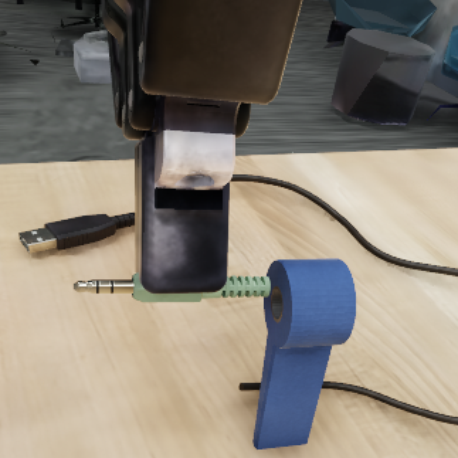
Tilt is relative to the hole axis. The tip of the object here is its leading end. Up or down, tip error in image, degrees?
Down 1.7°

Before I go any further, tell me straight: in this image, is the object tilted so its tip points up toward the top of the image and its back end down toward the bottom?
No

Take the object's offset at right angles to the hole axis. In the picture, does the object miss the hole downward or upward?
It misses upward in the picture.

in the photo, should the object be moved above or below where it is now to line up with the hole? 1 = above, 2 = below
2

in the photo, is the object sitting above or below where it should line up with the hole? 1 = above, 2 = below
1
